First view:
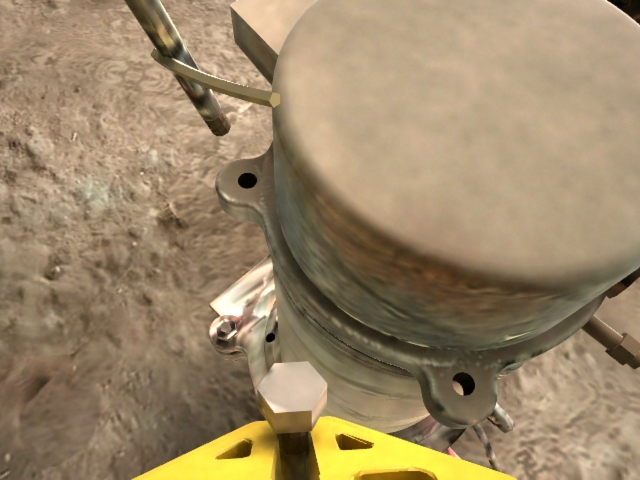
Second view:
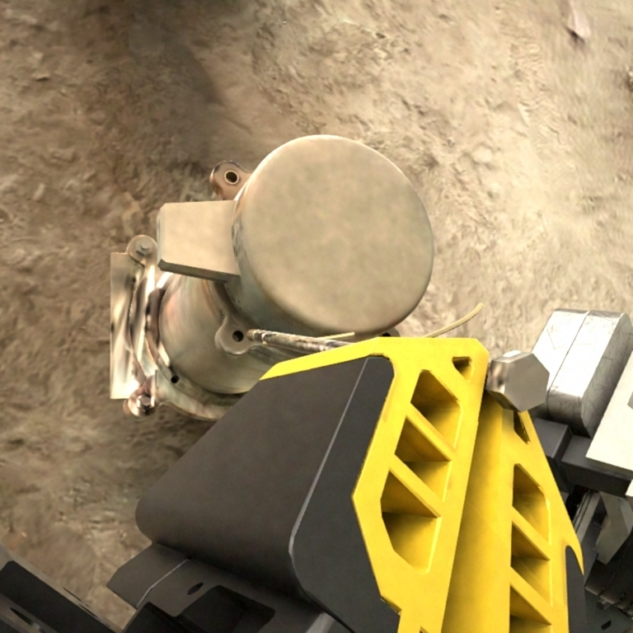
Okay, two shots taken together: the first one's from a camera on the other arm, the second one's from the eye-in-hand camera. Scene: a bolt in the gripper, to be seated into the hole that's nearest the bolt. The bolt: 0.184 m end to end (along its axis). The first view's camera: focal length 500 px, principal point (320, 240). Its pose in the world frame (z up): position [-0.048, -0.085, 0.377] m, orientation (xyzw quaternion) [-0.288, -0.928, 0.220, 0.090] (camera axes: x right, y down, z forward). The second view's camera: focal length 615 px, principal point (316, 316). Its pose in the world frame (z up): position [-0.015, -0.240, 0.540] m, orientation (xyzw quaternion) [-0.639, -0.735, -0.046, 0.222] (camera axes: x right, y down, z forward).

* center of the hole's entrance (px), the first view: (247, 180)
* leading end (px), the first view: (221, 128)
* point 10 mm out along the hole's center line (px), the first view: (244, 161)
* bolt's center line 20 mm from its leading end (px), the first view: (191, 79)
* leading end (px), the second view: (251, 335)
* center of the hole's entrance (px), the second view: (238, 336)
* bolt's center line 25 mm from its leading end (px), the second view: (267, 337)
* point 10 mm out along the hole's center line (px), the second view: (243, 332)
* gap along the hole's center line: 27.0 mm
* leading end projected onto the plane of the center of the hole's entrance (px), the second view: (236, 345)
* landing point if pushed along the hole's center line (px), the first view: (233, 186)
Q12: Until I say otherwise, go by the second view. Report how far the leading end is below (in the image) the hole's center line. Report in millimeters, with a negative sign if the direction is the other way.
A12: +4.6
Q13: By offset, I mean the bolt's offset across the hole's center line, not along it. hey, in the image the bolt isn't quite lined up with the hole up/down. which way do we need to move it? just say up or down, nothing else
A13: up
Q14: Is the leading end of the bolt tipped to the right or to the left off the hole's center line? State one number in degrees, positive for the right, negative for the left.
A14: +1
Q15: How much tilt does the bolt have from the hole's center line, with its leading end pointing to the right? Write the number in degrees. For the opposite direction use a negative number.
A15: +1
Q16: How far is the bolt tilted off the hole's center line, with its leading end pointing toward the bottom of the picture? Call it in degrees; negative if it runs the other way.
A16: -13
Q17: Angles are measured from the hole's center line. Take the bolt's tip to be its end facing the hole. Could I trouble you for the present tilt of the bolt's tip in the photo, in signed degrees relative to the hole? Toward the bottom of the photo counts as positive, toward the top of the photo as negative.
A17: -13°
